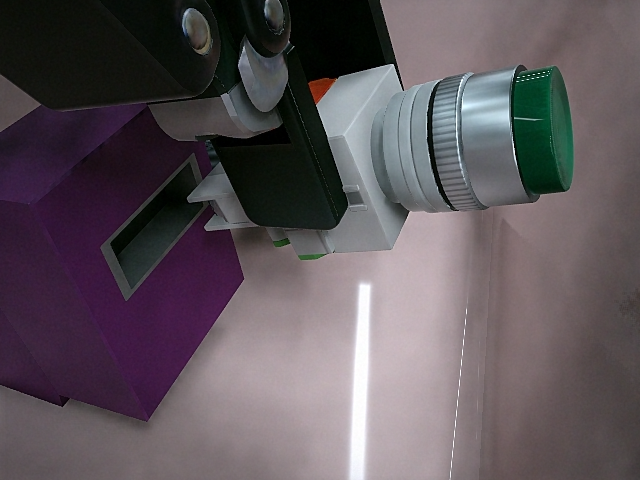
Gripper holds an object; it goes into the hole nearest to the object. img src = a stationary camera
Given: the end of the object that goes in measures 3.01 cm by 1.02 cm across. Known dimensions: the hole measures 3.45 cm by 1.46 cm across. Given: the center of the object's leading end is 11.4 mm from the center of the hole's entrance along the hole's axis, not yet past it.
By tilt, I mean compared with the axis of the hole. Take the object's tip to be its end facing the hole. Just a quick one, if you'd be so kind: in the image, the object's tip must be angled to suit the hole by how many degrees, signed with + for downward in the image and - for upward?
-11°

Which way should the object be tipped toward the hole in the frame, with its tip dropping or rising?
rising

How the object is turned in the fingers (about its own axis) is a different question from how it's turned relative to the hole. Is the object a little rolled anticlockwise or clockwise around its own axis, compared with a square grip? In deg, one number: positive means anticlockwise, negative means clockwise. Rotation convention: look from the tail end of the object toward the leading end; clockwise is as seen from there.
-3

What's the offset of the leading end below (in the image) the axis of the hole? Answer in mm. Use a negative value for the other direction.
-12.9

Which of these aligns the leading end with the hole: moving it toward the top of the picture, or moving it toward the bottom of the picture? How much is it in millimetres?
12.9 mm down

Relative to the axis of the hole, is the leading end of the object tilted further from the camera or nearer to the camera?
Further

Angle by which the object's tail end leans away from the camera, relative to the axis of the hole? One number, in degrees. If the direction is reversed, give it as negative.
-11

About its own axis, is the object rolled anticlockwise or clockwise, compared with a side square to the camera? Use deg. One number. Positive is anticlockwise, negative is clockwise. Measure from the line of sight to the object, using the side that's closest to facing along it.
29

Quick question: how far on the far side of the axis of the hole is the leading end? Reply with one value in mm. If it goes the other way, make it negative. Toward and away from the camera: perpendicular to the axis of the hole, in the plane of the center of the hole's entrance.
9.4

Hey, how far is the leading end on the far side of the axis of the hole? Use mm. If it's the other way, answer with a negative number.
9.4
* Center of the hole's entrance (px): [161, 222]
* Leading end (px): [226, 180]
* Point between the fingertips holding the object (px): [329, 168]
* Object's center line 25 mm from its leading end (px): [306, 168]
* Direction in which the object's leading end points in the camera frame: [-0.84, 0.06, 0.54]
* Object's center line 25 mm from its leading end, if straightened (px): [314, 190]
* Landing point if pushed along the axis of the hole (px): [189, 176]
